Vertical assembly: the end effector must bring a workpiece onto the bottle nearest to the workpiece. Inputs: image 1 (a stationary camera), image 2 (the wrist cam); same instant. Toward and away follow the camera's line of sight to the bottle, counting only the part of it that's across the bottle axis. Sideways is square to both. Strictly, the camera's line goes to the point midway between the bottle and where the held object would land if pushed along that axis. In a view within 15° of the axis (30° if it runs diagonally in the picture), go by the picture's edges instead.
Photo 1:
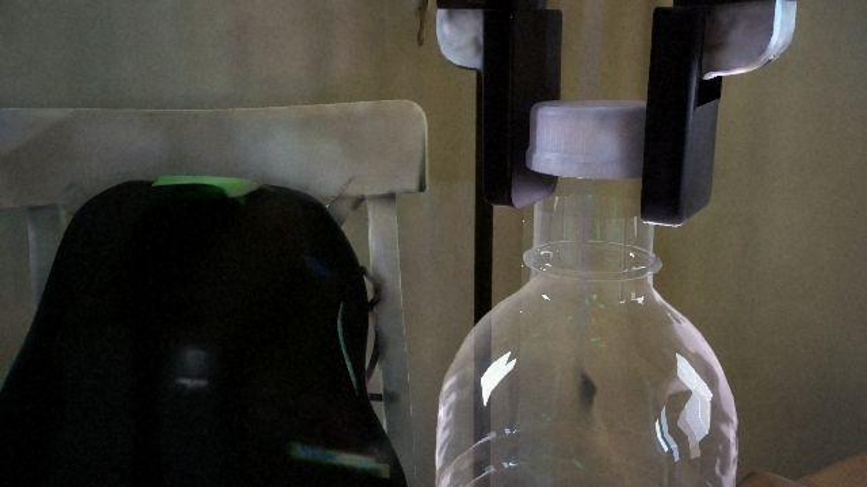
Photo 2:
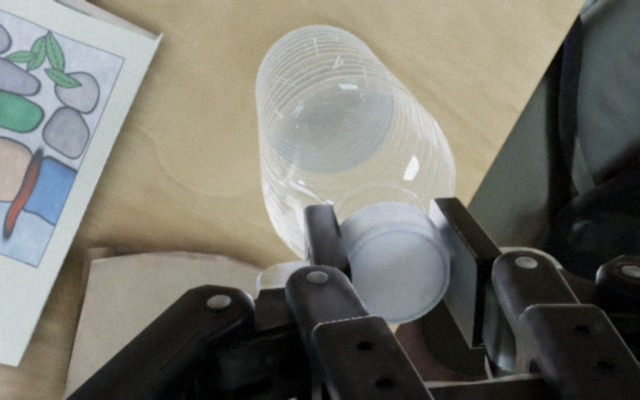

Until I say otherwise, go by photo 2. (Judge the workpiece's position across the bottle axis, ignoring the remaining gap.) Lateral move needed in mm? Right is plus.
0.8 mm
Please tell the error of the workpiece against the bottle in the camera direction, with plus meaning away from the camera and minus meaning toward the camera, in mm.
-2.2 mm
